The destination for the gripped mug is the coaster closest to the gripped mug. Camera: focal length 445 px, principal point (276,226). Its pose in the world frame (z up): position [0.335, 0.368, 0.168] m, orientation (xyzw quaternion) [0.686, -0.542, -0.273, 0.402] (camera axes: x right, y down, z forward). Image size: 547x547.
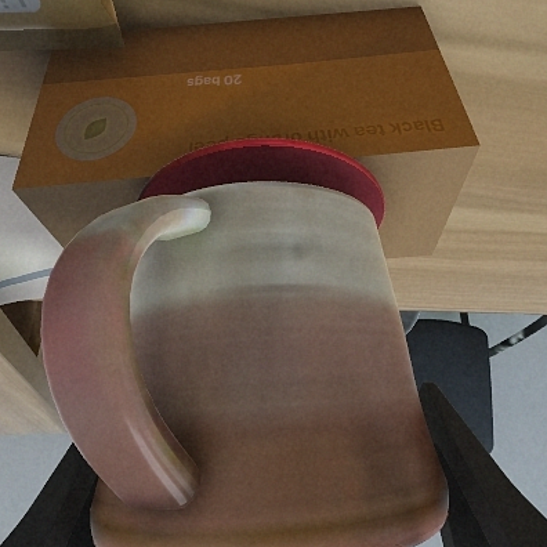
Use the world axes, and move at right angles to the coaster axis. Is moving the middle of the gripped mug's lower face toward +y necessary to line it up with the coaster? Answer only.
No
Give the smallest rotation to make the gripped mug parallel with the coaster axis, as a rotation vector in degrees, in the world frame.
[-2, 9, 0]
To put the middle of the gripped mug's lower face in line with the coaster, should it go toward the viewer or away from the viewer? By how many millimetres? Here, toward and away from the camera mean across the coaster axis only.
Away, 14.9 mm
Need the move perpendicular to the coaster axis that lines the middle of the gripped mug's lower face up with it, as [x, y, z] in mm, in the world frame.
[-14.1, -4.7, 0.0]
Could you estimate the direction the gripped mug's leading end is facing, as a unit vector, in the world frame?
[0.15, 0.04, -0.99]
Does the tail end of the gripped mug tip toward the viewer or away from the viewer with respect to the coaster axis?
Away
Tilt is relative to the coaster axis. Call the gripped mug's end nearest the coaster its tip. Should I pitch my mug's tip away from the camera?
Yes.
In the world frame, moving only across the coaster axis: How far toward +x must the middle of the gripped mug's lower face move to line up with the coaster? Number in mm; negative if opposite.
-14.1
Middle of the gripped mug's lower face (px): (259,231)
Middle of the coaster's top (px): (262,228)
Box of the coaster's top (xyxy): [135, 144, 385, 280]
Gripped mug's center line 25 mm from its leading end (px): (263,306)
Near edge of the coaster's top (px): (258,143)
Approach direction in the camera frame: [-0.06, -0.85, 0.53]
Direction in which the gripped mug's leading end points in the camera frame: [-0.06, -0.92, 0.39]
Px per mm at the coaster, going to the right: 2.7
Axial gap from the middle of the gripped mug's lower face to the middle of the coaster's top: 10.6 mm
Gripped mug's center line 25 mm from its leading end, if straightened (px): (263,302)
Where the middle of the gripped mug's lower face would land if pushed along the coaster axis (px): (258,205)
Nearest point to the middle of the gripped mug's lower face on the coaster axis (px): (263,253)
